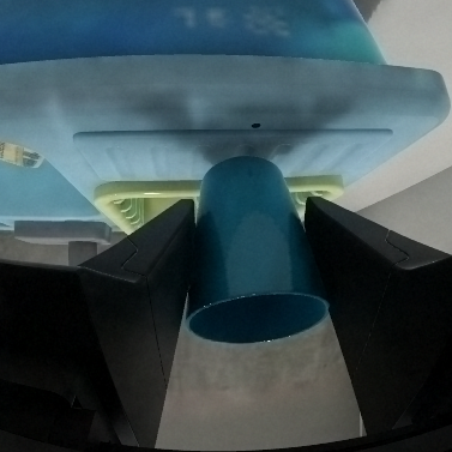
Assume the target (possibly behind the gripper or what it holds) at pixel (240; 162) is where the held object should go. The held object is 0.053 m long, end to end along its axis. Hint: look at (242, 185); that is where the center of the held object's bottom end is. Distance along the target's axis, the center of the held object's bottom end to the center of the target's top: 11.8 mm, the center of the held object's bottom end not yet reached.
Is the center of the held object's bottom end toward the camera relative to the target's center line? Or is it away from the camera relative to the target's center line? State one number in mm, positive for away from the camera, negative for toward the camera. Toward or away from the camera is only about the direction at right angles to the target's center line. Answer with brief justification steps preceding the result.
Leading end at (242, 185), target at (240, 162)
Gap along the axis ≈ 11.8 mm
Pushed straight on, it lands at (239, 155)
Its miss has a component of 7.3 px toward the camera
Scale that way ≈ 0.82 px/mm
Offset = 7.3 / 0.82 = 8.9 mm
So: -8.9
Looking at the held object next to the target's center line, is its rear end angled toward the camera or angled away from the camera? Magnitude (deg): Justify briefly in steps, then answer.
If it were straight, the held object would be seen about 76° from end-on
It's seen about 48° from end-on
Its rear end leans 76 - 48 = 28° toward the camera, so its leading end points away from the camera
So: Toward, 28°
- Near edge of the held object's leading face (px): (238, 154)
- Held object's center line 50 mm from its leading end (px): (257, 313)
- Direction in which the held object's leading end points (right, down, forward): [-0.03, -0.66, 0.75]
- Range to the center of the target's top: 14.2 cm
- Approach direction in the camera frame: [-0.07, -0.93, 0.35]
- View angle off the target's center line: 72°
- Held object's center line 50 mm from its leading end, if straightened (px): (254, 322)
